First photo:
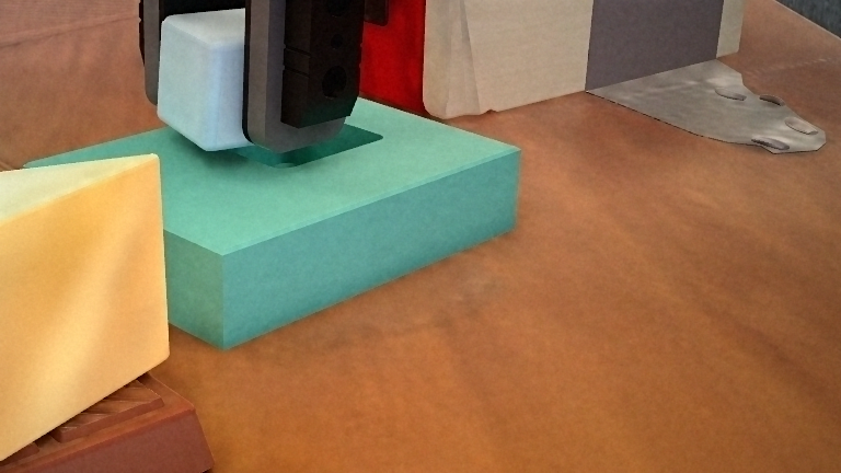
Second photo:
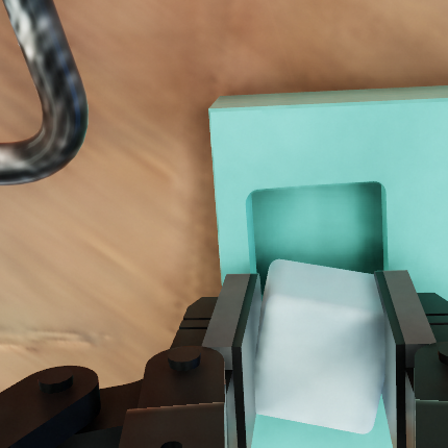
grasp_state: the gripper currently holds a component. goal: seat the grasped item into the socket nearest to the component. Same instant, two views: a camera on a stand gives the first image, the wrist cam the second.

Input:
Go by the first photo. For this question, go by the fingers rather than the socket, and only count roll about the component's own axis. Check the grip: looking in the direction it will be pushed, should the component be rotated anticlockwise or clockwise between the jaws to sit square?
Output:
It should be rotated anticlockwise between the jaws.
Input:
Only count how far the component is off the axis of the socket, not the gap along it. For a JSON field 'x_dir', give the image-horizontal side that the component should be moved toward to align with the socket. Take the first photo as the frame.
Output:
right
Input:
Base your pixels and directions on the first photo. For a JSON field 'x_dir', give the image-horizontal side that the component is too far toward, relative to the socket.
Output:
left
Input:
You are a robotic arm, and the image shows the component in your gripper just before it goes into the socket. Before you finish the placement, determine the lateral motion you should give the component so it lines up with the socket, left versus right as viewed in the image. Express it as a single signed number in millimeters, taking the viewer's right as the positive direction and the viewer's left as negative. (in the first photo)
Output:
+10.3 mm
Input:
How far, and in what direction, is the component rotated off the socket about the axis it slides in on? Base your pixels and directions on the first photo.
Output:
14 degrees clockwise
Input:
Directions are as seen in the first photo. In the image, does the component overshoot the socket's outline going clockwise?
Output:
Yes.
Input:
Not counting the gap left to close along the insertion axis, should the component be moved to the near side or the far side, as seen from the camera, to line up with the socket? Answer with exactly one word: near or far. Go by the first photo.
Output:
far
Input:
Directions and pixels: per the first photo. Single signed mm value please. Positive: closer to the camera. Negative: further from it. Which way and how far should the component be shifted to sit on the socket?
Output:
-8.3
